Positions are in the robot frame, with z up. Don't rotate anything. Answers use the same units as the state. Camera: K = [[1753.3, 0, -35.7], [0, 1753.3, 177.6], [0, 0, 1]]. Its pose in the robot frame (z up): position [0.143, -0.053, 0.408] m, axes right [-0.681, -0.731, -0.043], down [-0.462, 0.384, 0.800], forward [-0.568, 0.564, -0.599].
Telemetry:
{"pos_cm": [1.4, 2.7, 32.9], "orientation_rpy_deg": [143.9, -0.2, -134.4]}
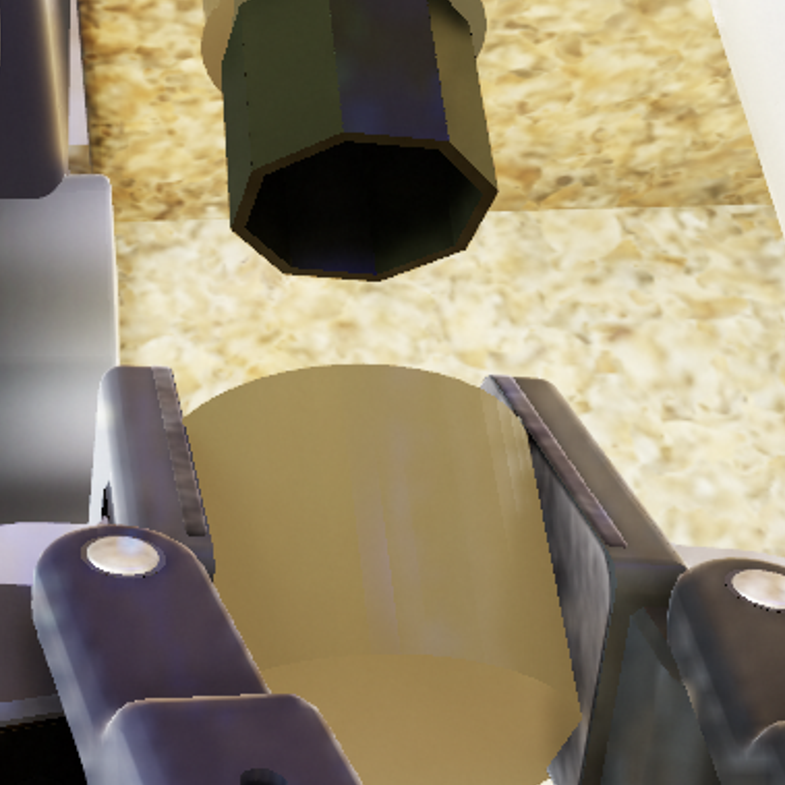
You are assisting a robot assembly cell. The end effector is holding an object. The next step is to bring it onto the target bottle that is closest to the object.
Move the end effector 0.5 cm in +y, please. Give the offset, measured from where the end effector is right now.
[0.0, 0.5, 0.0]
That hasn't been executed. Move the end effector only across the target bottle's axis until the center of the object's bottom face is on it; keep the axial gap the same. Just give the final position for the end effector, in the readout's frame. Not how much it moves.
[0.6, 2.7, 32.9]
